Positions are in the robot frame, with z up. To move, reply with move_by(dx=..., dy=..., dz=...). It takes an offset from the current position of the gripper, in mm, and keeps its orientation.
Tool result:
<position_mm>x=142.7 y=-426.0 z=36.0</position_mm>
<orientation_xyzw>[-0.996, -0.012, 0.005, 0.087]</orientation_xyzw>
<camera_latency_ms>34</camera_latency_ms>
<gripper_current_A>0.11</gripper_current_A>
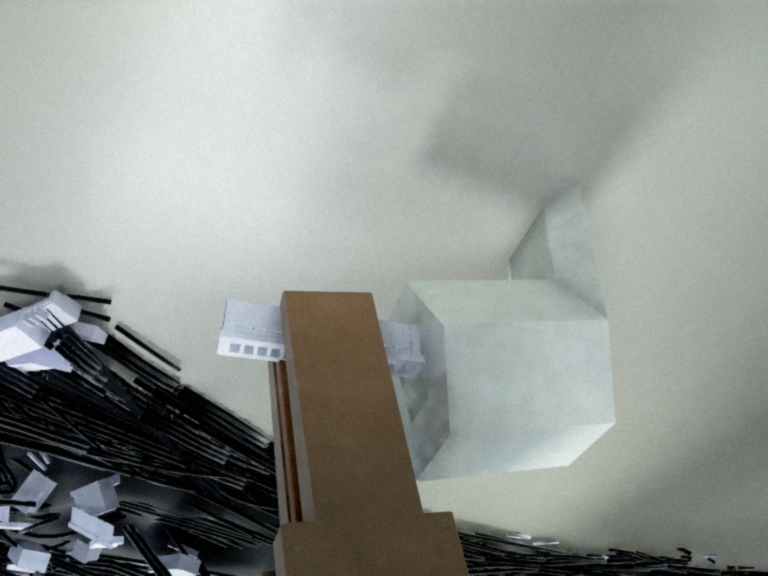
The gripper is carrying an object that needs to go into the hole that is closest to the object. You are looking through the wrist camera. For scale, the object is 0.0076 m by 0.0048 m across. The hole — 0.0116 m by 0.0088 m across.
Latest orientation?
[-0.996, -0.012, 0.005, 0.087]

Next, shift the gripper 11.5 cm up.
move_by(dx=0.0, dy=0.0, dz=115.0)
